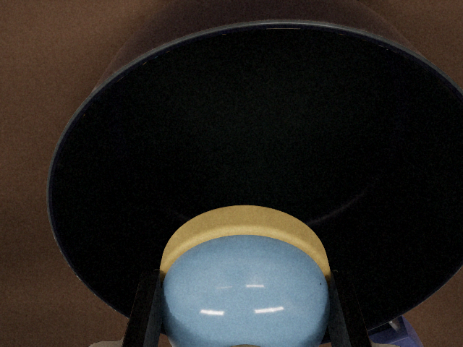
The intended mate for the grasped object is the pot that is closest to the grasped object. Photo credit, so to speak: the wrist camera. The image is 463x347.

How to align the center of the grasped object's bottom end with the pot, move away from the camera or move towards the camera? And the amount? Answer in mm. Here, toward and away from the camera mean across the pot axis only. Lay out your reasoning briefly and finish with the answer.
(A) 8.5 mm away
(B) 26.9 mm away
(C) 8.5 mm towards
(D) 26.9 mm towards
Leading end at (244, 269), pot at (267, 238)
Gap along the axis ≈ 8.3 mm
Pushed straight in, it lands at (243, 253)
Its miss has a component of 14.2 px away from the camera
Scale that way ≈ 1.68 px/mm
Offset = 14.2 / 1.68 = 8.5 mm
Answer: C
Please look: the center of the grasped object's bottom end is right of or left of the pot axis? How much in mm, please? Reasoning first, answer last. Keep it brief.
Leading end at (244, 269), pot at (267, 238)
Gap along the axis ≈ 8.3 mm
Pushed straight in, it lands at (243, 253)
Its miss has a component of 24.4 px left
Scale that way ≈ 2.47 px/mm
Offset = 24.4 / 2.47 = 9.9 mm
Answer: Left, 9.9 mm
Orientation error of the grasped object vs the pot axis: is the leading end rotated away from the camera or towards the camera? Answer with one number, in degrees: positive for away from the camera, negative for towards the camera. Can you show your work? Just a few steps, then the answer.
If it were straight, the grasped object would be seen about 51° from end-on
It's seen about 46° from end-on
Its tail end leans 51 - 46 = 5° towards the camera, so its leading end points away from the camera
Answer: 5
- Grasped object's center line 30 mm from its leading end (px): (245, 336)
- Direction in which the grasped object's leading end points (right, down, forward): [0.02, -0.54, 0.84]
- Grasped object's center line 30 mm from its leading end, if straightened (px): (245, 340)
